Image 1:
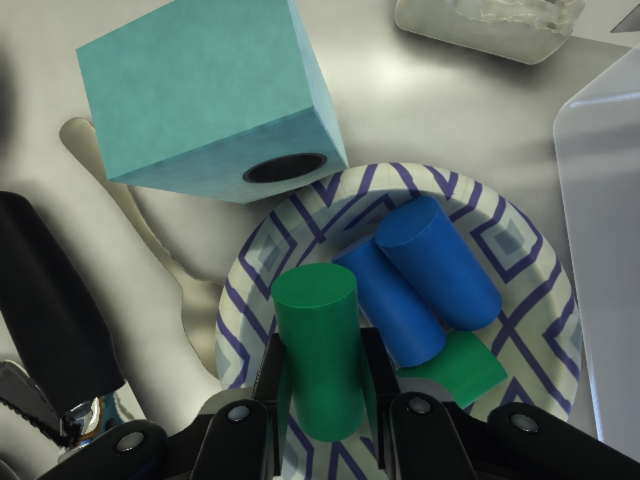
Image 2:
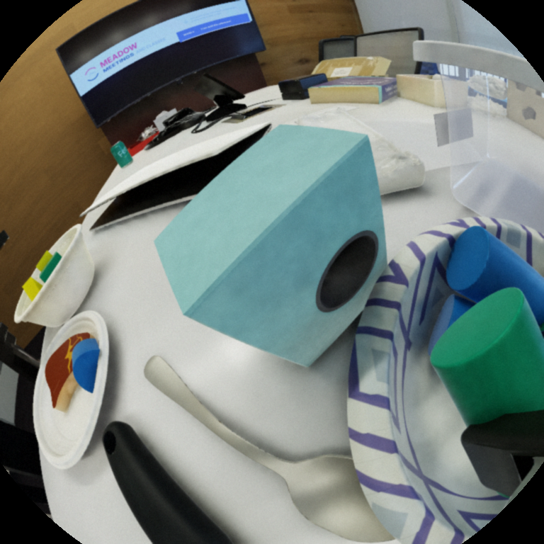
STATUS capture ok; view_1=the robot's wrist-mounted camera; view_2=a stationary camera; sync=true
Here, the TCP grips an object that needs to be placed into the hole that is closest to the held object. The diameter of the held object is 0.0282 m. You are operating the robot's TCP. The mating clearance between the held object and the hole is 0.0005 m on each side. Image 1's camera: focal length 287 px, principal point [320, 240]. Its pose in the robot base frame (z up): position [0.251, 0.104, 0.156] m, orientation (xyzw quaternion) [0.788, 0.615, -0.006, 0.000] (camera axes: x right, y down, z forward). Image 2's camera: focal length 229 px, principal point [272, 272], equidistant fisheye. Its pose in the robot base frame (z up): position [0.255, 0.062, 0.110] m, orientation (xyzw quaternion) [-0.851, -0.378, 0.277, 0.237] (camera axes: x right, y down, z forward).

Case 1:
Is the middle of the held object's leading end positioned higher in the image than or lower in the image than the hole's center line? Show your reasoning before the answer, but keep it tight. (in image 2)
Leading end at [475, 324], hole at [350, 273]
Gap along the axis ≈ 42.4 mm
Pushed straight in, it lands at [350, 240]
Its miss has a component of 28.1 px up in the image
Scale that way ≈ 3.09 px/mm
Offset = 28.1 / 3.09 = 9.1 mm
=> Higher

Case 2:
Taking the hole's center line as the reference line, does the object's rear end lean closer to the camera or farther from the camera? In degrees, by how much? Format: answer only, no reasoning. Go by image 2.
Farther, 16°

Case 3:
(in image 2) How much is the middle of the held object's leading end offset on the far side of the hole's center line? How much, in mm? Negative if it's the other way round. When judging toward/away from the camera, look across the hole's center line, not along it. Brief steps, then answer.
Image 2: leading end at [475, 324], hole at [350, 273]
Image 1: leading end at [313, 281], hole at [285, 169]
Let g be the gap along the axis, d the offset away from image 2's camera, and s the offset downward in image 2
s ≈ -9.1 mm
In image 2 it looks 32.9 mm out along the axis: 0.91 g + 0.42 d + 0.03 s = 32.9
In image 1 it looks -0.2 mm across the axis (right is positive): 0.59 d - 0.81 s = -0.2
Solving: g = 42.4 mm, d = -12.8 mm
=> -12.8

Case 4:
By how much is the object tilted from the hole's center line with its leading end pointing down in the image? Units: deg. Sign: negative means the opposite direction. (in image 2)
-18
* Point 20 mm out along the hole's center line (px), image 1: [298, 220]
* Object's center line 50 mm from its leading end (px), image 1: [328, 392]
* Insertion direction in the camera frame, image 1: [-0.24, -0.97, 0.01]
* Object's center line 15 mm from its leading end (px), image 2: [498, 370]
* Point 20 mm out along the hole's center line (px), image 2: [396, 307]
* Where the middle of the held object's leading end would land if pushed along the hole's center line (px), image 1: [282, 157]

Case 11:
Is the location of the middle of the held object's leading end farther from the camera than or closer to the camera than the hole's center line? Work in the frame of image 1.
Closer

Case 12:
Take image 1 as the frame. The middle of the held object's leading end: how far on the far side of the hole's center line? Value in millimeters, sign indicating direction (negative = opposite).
-15.7
